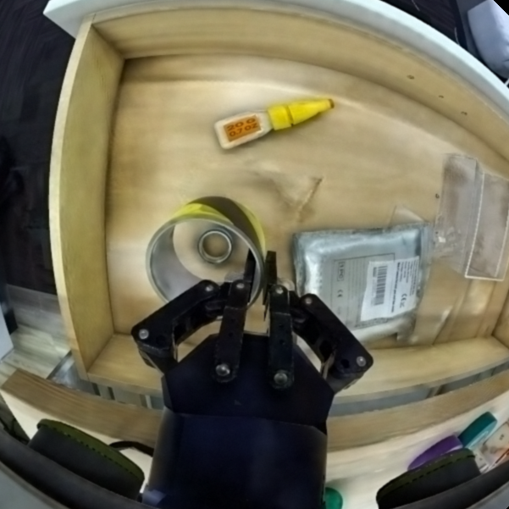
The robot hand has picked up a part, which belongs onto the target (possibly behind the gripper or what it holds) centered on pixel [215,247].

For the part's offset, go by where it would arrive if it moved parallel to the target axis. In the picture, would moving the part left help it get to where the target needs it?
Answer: Yes
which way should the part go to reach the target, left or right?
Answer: left
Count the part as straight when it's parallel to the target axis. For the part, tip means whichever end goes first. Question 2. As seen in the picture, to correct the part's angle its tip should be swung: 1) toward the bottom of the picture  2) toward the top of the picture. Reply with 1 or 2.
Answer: 1
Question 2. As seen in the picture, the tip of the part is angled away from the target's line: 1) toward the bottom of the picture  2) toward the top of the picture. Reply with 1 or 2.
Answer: 2
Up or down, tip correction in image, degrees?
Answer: Down 11°
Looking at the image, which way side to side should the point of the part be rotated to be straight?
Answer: Left
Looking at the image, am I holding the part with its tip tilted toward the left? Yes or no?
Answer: No
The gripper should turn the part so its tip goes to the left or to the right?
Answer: So the tip goes to the left.
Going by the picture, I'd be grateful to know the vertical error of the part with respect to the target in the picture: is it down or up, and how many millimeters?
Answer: Up, 7.0 mm
